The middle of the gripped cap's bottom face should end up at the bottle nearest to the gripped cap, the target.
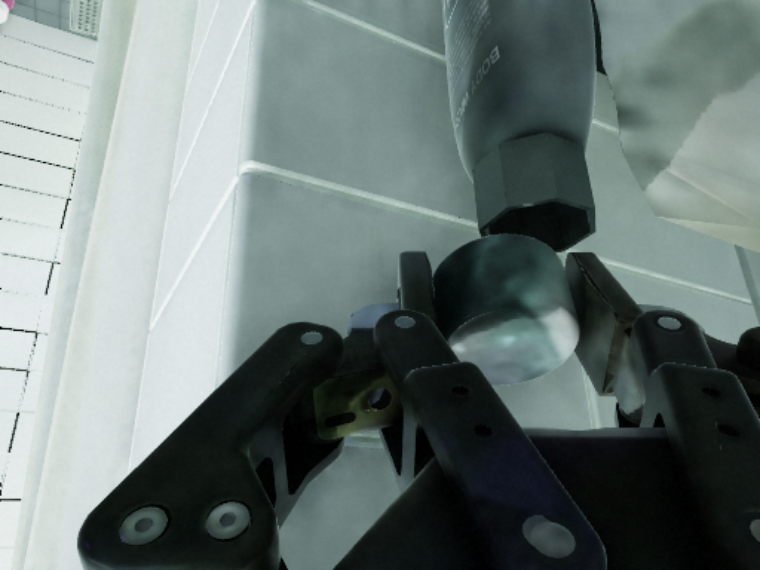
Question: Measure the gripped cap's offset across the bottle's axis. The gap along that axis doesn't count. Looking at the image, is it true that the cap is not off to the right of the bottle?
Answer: Yes
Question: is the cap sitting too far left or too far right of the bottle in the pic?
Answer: too far left
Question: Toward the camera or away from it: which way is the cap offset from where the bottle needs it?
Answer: Away
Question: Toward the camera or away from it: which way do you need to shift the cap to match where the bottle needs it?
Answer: Toward
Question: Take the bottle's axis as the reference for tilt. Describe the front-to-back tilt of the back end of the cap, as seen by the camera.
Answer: Leaning toward the camera
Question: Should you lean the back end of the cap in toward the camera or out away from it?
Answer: away
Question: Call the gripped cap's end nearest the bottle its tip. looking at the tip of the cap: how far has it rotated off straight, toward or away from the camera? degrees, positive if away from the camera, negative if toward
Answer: +16°
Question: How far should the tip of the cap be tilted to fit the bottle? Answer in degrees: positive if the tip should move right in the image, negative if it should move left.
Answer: +4°
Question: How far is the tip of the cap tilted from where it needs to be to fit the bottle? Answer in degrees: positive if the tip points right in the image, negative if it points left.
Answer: -4°
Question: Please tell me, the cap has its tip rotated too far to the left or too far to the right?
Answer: Too far to the left.
